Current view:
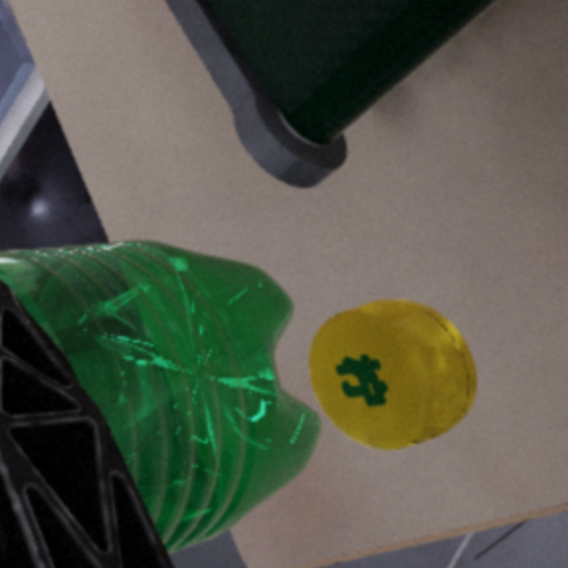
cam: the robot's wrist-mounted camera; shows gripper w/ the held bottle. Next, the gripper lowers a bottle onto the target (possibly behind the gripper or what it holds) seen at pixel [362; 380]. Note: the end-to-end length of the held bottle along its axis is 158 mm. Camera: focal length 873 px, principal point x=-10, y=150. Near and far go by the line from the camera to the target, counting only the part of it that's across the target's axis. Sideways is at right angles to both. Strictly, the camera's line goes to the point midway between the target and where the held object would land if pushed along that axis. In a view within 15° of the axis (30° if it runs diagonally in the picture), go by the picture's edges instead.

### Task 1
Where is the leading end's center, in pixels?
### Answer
x=214, y=371
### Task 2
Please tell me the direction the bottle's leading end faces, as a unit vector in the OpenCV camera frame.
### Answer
[0.76, 0.02, 0.64]
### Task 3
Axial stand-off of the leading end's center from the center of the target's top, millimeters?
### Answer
21.7 mm
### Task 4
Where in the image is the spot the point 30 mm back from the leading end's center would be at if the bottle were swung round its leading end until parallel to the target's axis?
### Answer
x=106, y=400
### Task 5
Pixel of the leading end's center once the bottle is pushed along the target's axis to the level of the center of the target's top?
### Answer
x=281, y=352
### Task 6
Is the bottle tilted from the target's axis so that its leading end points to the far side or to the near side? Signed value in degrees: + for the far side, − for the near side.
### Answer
9
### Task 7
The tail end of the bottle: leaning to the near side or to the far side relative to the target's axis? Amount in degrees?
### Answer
near side, 9°
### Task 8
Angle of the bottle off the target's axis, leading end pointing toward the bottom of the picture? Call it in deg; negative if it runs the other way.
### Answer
1
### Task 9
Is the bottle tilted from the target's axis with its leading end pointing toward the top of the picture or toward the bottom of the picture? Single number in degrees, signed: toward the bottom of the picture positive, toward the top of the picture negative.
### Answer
1
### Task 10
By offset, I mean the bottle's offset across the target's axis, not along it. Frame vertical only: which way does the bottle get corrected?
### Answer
Toward the bottom
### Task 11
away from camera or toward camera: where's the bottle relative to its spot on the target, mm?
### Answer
away from camera, 18.0 mm
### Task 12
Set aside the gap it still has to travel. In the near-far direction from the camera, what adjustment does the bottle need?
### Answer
Move it nearer the camera.
